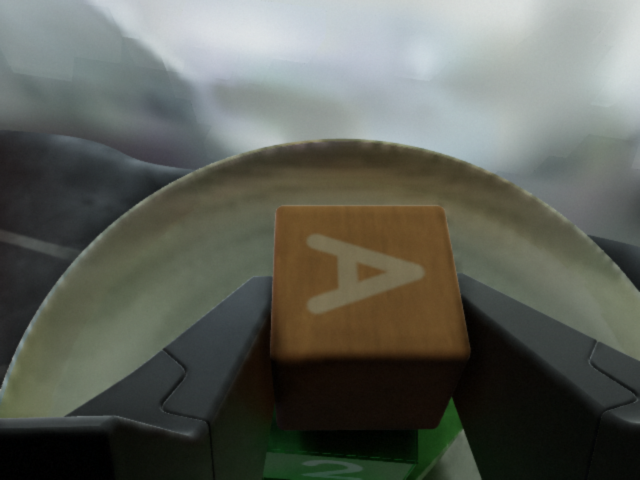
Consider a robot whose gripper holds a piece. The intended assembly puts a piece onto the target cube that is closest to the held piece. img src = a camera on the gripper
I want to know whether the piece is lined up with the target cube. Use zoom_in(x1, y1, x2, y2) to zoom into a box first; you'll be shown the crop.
zoom_in(150, 150, 480, 480)
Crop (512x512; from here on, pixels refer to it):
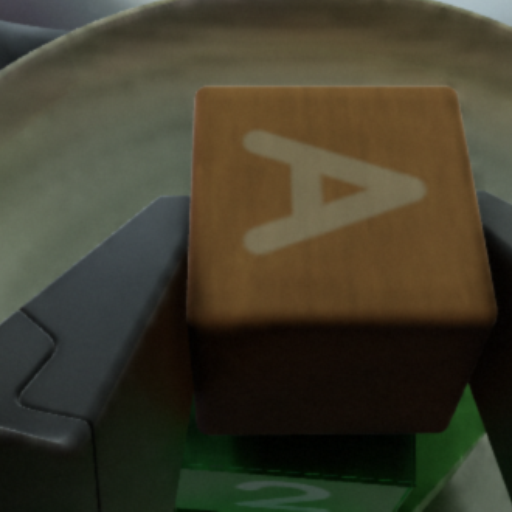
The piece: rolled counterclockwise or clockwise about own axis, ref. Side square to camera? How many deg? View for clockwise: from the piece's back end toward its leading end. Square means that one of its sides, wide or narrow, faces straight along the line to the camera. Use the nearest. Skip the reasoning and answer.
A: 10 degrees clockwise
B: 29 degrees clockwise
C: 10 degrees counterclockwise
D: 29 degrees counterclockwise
C
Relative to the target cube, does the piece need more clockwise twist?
Yes.
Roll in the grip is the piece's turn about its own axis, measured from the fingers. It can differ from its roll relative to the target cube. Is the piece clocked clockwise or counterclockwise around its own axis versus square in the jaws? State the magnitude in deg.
clockwise, 1 degree
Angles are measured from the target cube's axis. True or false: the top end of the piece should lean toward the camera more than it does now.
True
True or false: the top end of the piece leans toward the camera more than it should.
False
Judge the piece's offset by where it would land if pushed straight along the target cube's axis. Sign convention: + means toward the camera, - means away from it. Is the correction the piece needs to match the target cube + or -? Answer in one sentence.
The correction is +.
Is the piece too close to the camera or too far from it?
Too far
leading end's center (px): (316, 323)
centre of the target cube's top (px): (293, 350)
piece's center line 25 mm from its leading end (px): (331, 212)
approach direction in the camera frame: [-0.01, 0.51, 0.86]
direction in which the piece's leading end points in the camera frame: [-0.02, 0.61, 0.79]
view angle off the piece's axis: 27 degrees
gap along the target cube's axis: 3 mm
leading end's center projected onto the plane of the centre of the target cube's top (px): (315, 330)
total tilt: 7 degrees
